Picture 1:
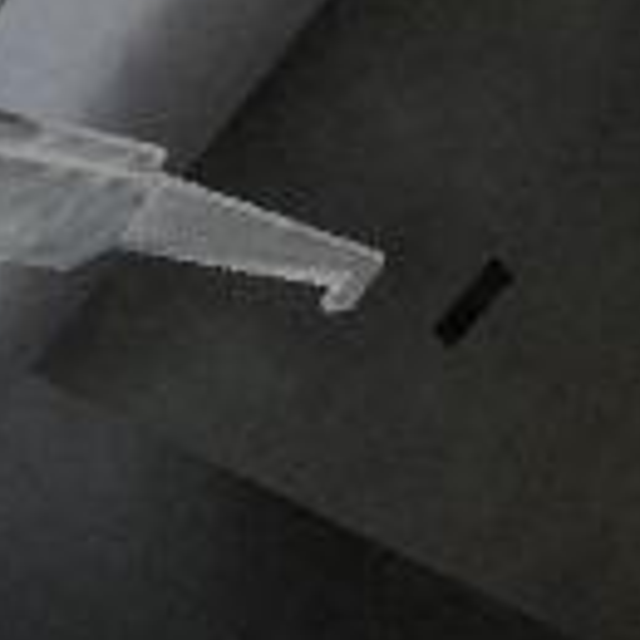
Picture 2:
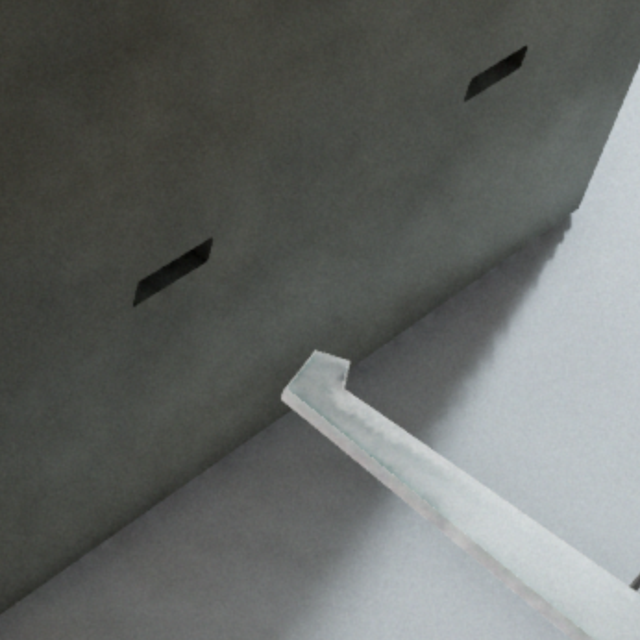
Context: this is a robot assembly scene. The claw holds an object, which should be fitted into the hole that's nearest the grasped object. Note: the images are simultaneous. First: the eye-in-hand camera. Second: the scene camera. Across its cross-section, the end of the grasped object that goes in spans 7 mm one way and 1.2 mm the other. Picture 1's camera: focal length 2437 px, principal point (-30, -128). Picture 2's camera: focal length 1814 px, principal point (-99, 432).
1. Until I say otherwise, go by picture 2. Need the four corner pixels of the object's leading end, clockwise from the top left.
(268, 377), (321, 344), (318, 357), (265, 389)
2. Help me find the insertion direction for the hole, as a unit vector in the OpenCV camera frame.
[-0.66, -0.57, 0.49]
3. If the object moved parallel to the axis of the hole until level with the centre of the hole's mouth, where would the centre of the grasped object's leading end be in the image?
(183, 287)
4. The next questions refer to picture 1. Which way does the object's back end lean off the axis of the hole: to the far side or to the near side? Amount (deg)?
3 deg to the near side
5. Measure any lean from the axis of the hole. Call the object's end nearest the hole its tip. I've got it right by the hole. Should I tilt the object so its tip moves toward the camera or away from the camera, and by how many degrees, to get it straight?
Tip toward the camera, 3°
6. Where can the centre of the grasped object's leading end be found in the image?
(367, 282)
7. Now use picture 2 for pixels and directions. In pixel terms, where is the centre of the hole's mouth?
(173, 271)
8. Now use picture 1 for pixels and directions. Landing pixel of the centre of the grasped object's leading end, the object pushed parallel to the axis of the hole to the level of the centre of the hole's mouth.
(440, 296)
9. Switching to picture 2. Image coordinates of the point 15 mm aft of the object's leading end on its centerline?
(460, 485)
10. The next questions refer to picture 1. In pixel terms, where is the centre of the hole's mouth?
(472, 303)
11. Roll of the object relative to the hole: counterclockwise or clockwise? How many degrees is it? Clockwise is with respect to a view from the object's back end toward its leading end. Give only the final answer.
1 deg clockwise
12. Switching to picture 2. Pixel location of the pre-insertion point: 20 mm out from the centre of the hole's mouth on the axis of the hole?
(389, 425)
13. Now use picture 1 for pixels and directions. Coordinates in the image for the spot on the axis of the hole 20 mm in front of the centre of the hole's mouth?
(333, 277)
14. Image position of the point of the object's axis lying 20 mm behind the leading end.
(228, 255)
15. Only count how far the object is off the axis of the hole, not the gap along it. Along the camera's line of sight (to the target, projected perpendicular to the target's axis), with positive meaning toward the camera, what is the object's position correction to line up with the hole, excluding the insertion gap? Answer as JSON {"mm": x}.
{"mm": 3}
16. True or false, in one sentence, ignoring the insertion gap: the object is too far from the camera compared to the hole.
True, it is too far from the camera.
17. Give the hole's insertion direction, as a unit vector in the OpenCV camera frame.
[0.68, 0.23, 0.70]
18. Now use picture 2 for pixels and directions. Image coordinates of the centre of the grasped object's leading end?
(293, 367)
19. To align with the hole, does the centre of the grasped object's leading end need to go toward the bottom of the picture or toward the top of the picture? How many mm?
1 mm up
